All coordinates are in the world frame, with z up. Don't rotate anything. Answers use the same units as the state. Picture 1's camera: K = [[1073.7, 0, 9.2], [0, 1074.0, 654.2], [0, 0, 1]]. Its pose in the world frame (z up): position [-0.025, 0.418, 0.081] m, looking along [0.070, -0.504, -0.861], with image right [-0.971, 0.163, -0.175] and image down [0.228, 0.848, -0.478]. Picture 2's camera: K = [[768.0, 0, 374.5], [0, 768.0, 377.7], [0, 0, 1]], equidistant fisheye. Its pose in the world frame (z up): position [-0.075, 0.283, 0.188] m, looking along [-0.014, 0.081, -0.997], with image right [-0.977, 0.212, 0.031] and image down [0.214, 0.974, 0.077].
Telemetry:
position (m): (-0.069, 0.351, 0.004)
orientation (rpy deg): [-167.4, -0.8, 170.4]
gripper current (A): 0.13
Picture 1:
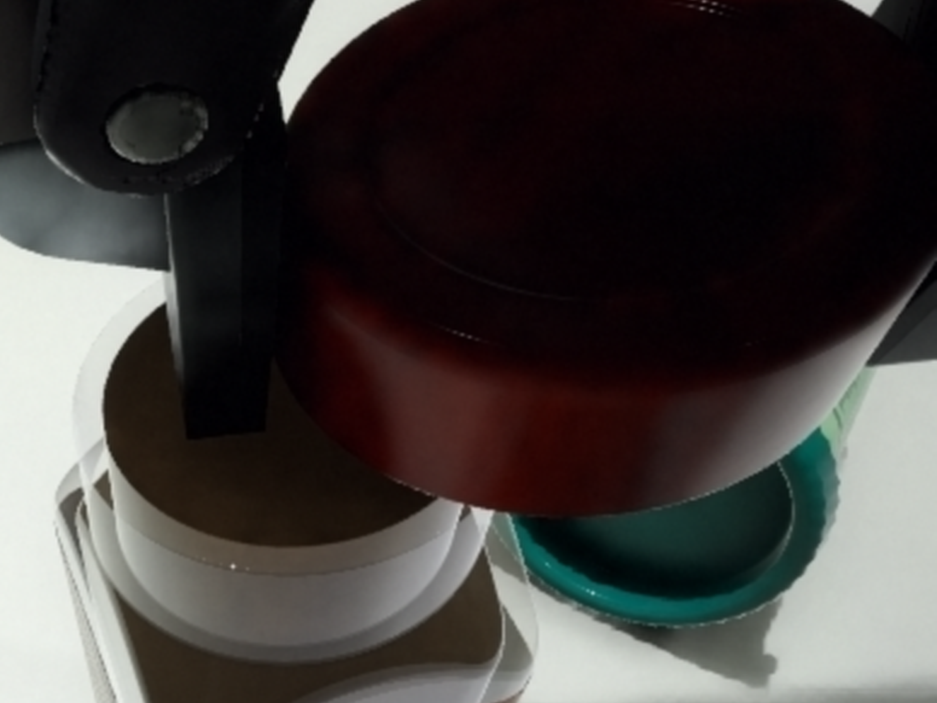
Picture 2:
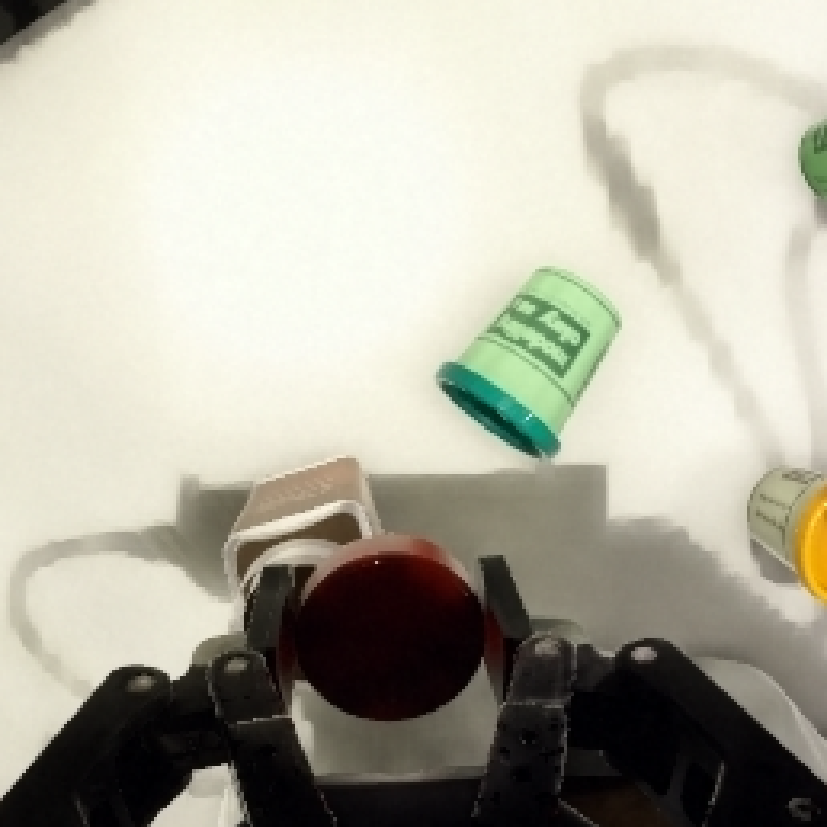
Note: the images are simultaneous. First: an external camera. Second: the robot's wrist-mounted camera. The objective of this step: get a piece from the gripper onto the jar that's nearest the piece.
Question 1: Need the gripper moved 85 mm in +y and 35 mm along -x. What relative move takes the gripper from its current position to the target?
(-0.035, 0.085, 0.000)
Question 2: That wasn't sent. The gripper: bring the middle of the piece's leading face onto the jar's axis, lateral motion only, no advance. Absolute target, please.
(-0.048, 0.350, 0.004)
